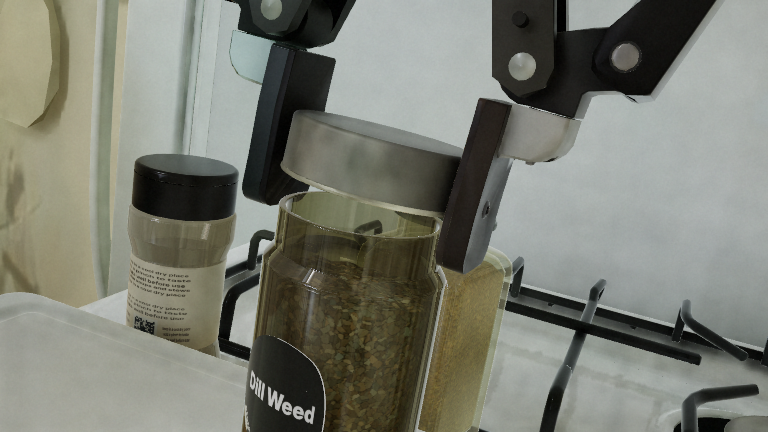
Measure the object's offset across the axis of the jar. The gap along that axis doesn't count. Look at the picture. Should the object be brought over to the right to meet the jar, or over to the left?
left

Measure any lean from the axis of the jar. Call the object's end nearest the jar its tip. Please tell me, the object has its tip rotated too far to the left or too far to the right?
Too far to the left.

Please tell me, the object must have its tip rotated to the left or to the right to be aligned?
To the right.

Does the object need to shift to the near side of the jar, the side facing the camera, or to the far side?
near

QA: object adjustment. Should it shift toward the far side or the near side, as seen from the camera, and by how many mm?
Near side, 3.9 mm

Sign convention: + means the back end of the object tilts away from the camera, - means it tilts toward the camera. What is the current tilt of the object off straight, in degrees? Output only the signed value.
+3

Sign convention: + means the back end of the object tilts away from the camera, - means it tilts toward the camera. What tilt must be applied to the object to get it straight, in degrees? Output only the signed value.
-3

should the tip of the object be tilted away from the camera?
yes
